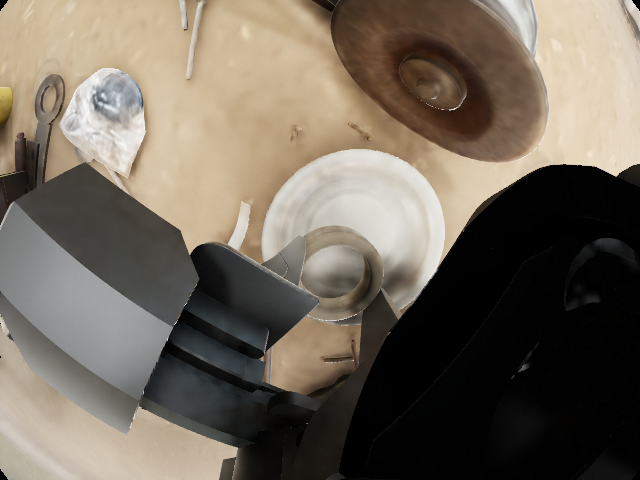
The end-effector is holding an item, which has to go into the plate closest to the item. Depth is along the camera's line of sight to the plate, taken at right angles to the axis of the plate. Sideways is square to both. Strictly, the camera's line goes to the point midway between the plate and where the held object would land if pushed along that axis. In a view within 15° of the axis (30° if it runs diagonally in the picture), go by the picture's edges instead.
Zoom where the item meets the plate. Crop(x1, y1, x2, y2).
crop(170, 10, 530, 370)
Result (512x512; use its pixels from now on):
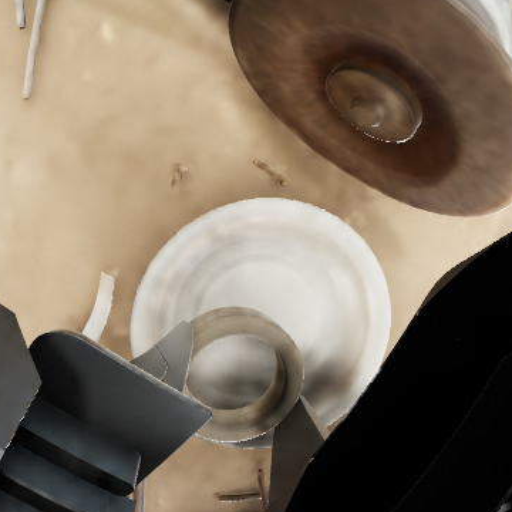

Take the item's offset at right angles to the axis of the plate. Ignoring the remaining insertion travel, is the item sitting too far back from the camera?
Yes.

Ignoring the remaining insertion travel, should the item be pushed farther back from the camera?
No.

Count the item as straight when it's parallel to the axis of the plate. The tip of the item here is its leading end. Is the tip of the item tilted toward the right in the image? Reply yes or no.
no

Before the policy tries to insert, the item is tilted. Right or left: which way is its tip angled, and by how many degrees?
Left, 4 degrees

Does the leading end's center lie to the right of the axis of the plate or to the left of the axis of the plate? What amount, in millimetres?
17.7 mm left
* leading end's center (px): (230, 368)
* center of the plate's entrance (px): (269, 339)
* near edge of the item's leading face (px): (205, 311)
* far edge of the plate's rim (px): (302, 433)
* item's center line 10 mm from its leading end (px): (235, 380)
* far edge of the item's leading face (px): (251, 418)
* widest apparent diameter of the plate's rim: 250 px
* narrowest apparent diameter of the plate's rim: 227 px
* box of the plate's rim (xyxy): [139, 208, 384, 443]
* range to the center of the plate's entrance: 14.7 cm
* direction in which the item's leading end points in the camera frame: [-0.14, -0.31, 0.94]
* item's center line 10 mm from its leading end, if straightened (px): (233, 381)
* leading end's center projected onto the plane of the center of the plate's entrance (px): (229, 365)
